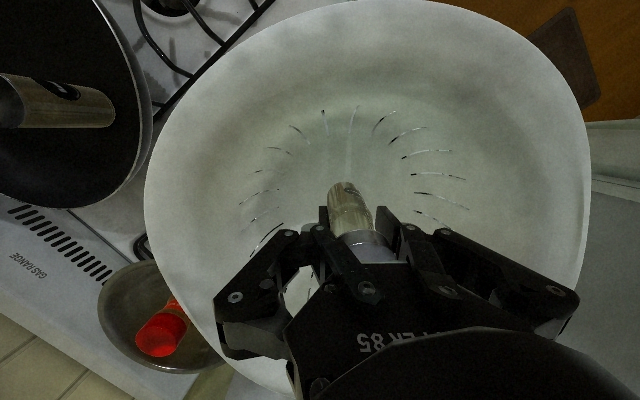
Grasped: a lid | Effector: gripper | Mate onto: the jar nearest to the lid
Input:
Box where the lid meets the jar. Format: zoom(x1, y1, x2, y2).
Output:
zoom(300, 170, 410, 280)
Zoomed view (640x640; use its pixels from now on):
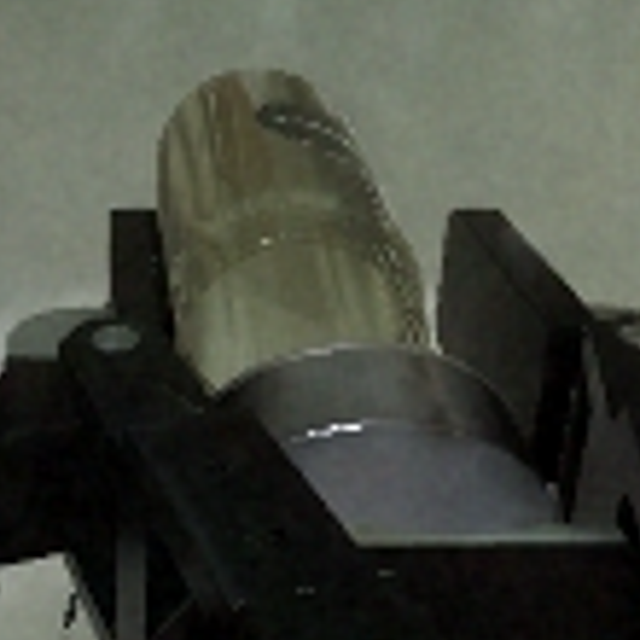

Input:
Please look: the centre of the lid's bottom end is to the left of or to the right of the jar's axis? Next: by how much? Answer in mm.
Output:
Right, 1.2 mm
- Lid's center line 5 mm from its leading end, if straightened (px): (346, 506)
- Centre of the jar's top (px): (300, 353)
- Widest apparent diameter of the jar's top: 261 px
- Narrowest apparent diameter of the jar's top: 228 px
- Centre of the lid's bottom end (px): (340, 481)

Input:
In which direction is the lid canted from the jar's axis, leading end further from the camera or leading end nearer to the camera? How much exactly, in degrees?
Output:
Nearer, 12.2°

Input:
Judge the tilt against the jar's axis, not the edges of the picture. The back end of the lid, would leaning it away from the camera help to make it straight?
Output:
No
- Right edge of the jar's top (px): (430, 325)
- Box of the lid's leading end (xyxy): [158, 338, 523, 603]
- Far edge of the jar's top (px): (327, 462)
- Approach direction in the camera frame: [0.03, -0.34, 0.94]
